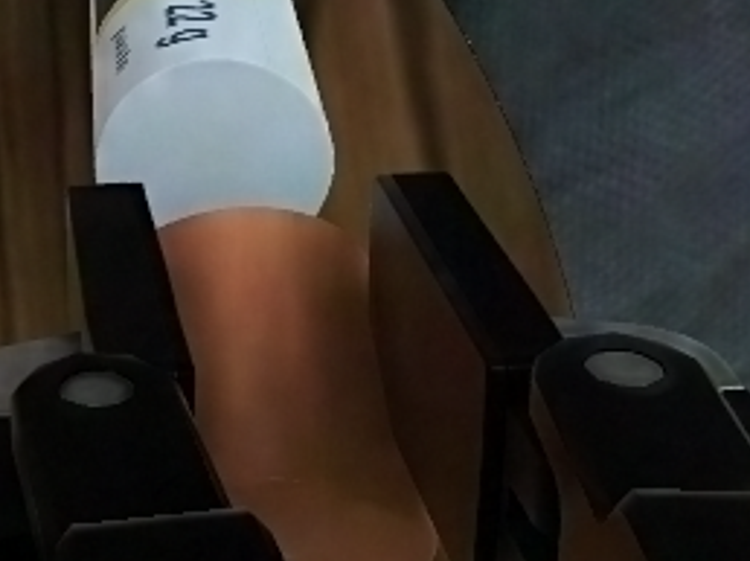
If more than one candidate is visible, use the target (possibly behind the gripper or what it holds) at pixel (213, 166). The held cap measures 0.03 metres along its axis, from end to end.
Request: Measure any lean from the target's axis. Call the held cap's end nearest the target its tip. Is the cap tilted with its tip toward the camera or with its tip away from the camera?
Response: It's tilted 22° with its tip toward the camera.

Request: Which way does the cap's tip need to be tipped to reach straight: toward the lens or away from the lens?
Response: Away from the lens, by 22°.

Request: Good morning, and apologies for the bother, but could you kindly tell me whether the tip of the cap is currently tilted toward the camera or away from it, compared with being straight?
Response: Toward
